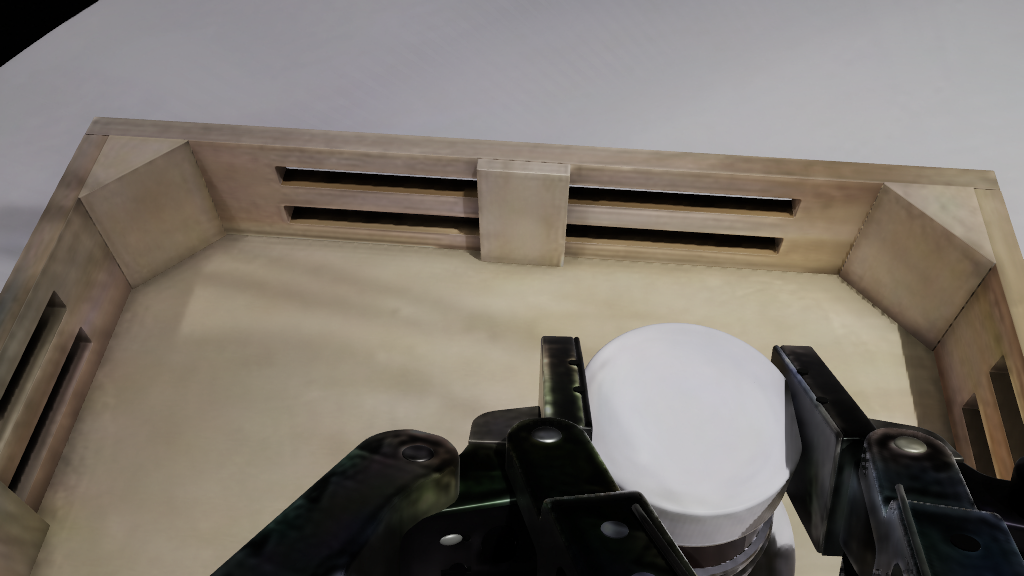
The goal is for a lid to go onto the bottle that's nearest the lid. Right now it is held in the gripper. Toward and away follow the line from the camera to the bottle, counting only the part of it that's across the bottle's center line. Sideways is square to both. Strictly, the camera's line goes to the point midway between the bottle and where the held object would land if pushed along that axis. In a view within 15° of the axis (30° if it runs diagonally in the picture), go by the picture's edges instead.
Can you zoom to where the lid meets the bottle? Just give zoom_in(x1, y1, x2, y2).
zoom_in(470, 166, 880, 576)
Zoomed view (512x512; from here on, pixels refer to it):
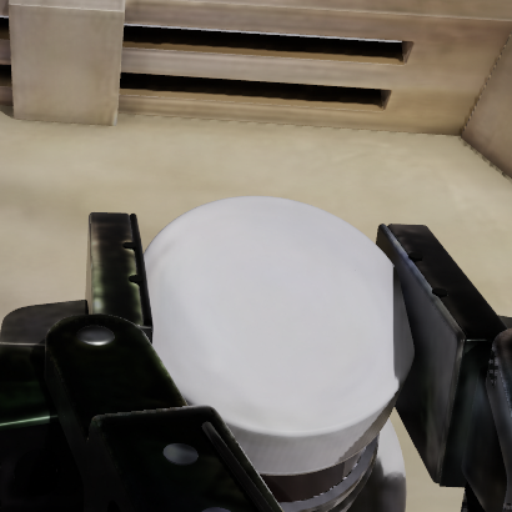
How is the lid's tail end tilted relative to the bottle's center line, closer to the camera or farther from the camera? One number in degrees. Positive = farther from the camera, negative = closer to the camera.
5
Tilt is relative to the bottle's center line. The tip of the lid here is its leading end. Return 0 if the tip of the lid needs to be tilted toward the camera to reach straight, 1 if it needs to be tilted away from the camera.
1
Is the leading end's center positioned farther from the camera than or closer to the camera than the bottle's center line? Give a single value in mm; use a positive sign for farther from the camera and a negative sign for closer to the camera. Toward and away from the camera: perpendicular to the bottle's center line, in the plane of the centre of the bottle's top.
1.8
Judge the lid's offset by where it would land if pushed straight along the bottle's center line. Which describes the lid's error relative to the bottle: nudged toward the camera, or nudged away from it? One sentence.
It's nudged away from the camera.
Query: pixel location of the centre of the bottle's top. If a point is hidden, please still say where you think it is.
[267, 400]
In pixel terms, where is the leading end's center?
[260, 347]
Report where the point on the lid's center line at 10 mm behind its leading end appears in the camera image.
[271, 309]
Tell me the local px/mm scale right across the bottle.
6.7
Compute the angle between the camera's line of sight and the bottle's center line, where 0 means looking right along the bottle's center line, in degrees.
26°
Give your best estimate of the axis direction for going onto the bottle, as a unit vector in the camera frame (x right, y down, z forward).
[0.00, 0.59, 0.81]
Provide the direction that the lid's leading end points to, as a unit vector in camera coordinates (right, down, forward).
[-0.02, 0.66, 0.75]
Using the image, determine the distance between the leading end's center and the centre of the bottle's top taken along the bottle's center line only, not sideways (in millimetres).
12.1 mm
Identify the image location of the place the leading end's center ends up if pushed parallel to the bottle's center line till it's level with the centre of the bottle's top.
[248, 382]
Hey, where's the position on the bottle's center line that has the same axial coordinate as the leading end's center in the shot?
[280, 366]
